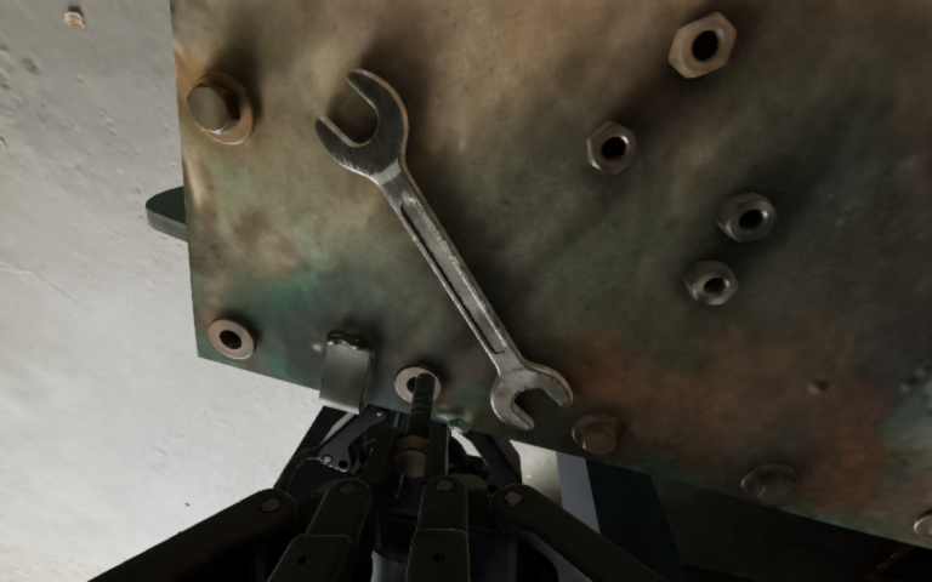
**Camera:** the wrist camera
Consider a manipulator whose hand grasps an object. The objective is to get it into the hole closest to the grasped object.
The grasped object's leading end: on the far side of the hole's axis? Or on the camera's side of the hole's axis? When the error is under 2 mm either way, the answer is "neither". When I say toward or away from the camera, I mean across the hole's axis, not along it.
Camera's side

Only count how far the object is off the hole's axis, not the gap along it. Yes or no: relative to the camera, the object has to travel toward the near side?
No

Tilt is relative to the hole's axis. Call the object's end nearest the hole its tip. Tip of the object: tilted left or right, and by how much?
Left by 5°

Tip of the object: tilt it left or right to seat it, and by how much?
Right by 5°

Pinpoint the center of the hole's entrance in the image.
[418, 386]

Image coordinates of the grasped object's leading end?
[425, 379]

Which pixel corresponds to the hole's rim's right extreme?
[429, 389]

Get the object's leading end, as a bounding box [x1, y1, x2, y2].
[416, 371, 435, 387]

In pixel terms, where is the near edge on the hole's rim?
[420, 377]

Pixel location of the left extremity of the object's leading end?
[416, 377]

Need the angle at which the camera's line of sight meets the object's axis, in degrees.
40

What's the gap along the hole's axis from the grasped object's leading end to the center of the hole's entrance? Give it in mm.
2.7 mm

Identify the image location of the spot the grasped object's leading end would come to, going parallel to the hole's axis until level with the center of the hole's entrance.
[427, 375]
